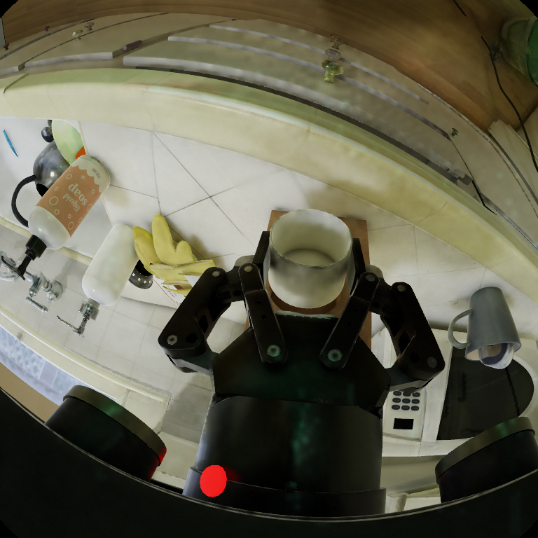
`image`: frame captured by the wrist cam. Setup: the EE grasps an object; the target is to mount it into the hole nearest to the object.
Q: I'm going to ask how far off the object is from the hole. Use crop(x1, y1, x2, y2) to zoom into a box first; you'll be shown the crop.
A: crop(230, 240, 380, 390)
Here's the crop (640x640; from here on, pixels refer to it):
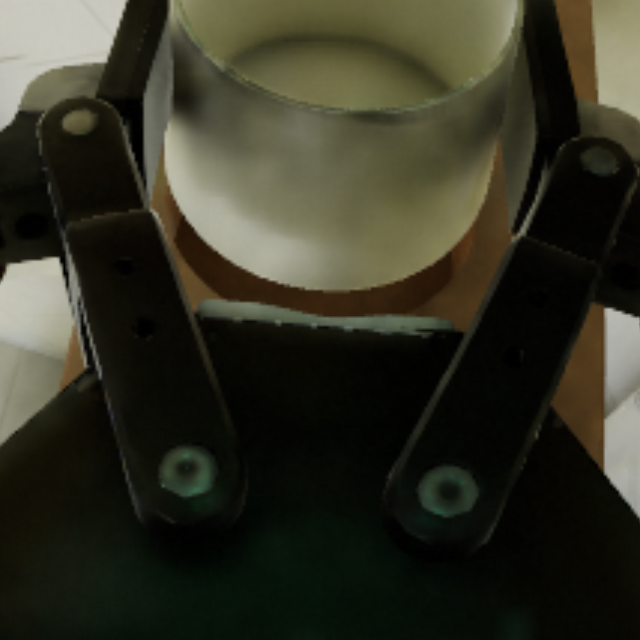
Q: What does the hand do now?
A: Move the object 5.6 mm farther from the camera. Then guide it straight in.
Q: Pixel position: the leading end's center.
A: [327, 157]
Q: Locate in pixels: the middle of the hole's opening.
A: [321, 195]
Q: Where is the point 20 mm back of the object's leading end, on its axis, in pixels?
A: [332, 101]
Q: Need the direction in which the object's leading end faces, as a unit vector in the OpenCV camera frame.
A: [0.07, 0.52, 0.85]
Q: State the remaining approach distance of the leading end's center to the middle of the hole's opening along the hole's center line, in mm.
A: 25.4 mm
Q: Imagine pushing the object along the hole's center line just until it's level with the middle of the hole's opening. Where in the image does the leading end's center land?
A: [319, 218]
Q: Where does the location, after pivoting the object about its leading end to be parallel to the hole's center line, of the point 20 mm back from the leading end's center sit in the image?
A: [334, 99]
